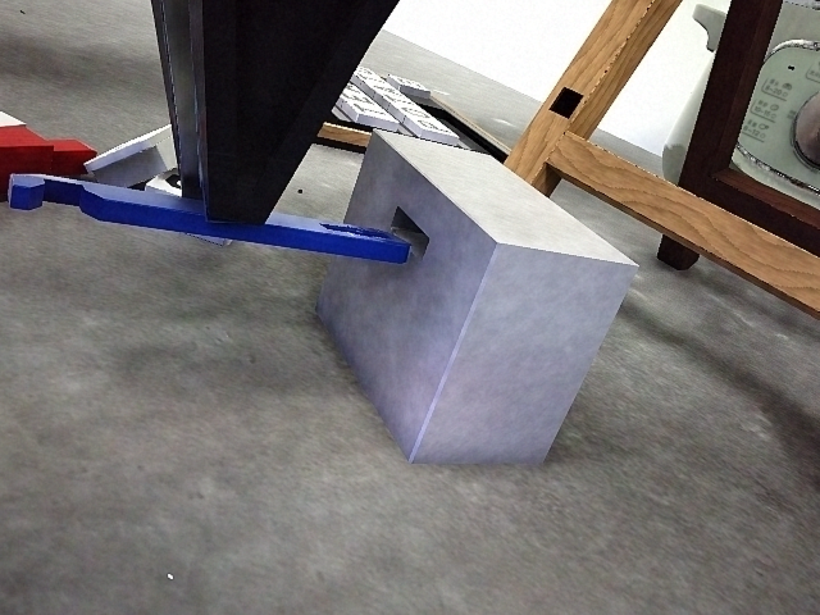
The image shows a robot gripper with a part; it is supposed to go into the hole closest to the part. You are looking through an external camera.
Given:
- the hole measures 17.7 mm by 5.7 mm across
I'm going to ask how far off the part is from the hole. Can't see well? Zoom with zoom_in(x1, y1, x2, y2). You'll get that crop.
zoom_in(120, 60, 480, 420)
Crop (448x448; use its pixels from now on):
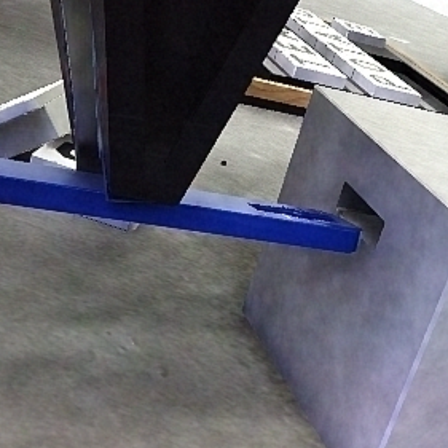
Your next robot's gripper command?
Turn the part 12° clockwise, as seen from its tail end. Move the part 3 mm toward the top of the picture and 2 mm to the far side. Then push it straight in.
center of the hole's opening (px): (359, 215)
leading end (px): (348, 233)
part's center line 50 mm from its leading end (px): (60, 189)
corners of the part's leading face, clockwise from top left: (334, 213), (367, 231), (362, 253), (329, 235)
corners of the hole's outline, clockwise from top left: (345, 180), (385, 222), (374, 251), (335, 208)
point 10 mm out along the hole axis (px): (309, 207)
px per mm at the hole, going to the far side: 2.8
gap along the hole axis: 3 mm
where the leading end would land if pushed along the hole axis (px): (360, 235)
